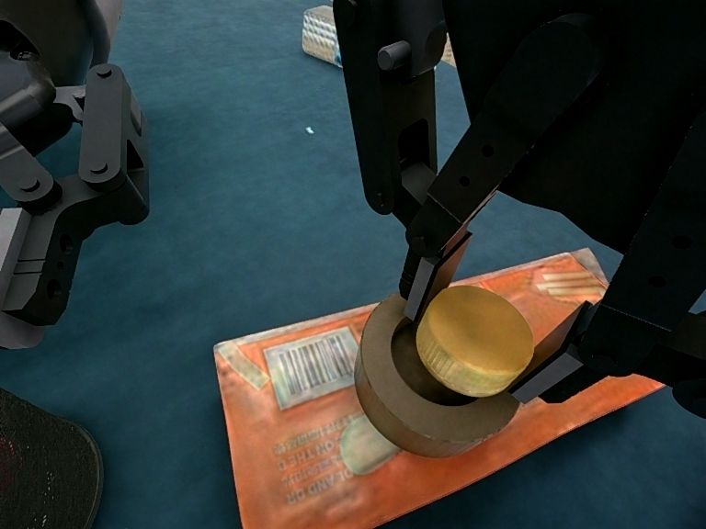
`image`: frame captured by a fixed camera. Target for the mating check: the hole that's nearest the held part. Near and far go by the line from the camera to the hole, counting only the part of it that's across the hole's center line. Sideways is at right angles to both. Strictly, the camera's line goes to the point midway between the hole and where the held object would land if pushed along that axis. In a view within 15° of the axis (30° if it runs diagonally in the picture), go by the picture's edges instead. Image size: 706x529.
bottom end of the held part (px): [464, 348]
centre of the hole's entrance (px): [442, 352]
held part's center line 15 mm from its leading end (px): [479, 327]
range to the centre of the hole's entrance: 14.8 cm
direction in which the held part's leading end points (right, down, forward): [-0.12, 0.69, 0.72]
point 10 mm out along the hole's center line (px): [449, 341]
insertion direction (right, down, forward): [-0.10, 0.63, 0.77]
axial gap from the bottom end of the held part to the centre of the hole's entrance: 3.2 mm
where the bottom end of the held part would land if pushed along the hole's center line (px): [462, 351]
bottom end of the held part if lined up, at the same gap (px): [444, 349]
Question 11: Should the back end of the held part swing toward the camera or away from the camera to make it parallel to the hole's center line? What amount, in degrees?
toward, 4°
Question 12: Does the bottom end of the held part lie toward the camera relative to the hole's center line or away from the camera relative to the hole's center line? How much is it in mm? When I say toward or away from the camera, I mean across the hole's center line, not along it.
away, 6.1 mm
